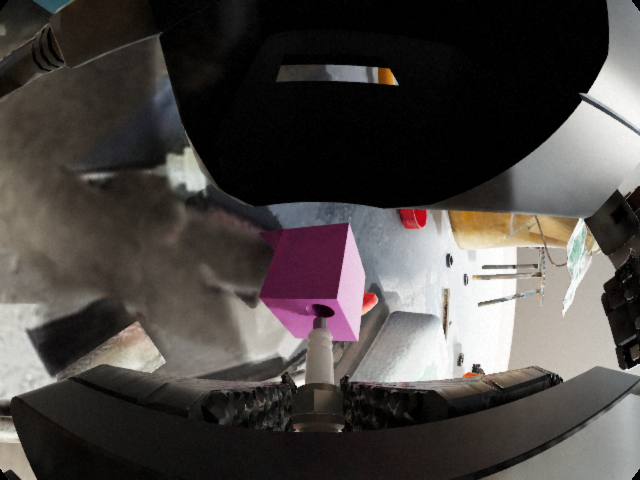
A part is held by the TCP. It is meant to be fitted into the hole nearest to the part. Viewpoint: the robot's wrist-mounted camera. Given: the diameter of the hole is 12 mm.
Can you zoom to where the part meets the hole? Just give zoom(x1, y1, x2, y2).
zoom(230, 260, 370, 400)
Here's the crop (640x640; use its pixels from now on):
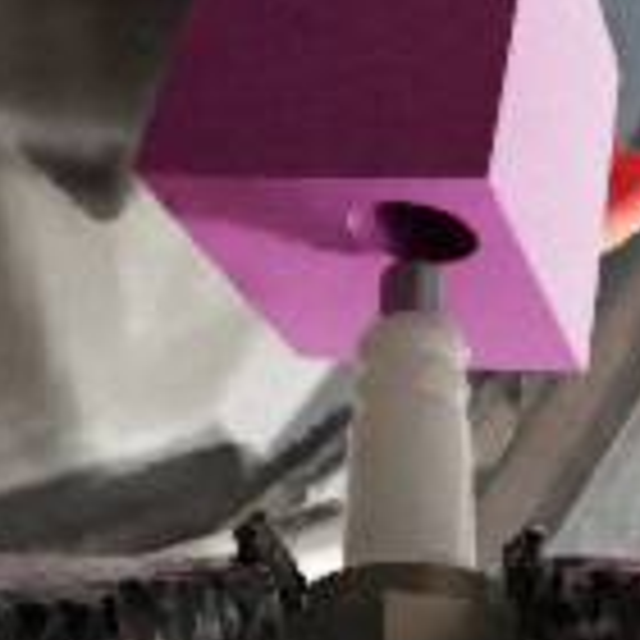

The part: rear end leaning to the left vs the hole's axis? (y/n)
no

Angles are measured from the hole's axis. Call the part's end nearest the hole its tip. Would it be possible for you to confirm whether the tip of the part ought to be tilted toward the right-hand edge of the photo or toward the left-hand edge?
It ought to be tilted toward the right-hand edge.

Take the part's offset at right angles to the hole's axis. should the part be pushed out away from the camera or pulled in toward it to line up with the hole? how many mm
pulled in toward the camera, 4.4 mm

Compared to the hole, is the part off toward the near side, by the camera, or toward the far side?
Toward the far side, 4.4 mm.

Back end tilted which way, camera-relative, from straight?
Toward the camera.

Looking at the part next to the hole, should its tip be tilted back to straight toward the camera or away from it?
Its tip should be tilted back toward the camera.

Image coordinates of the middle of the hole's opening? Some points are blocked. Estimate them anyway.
(413, 234)

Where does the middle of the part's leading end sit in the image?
(411, 273)

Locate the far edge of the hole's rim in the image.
(408, 261)

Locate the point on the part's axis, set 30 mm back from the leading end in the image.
(407, 572)

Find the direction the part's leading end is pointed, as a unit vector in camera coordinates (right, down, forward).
[0.01, -0.64, 0.77]

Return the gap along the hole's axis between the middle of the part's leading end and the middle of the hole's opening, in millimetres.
1.9 mm

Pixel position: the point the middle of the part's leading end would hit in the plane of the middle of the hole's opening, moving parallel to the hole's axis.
(415, 255)

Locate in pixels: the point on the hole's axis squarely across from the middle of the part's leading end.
(409, 252)

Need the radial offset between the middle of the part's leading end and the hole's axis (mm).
4.5 mm
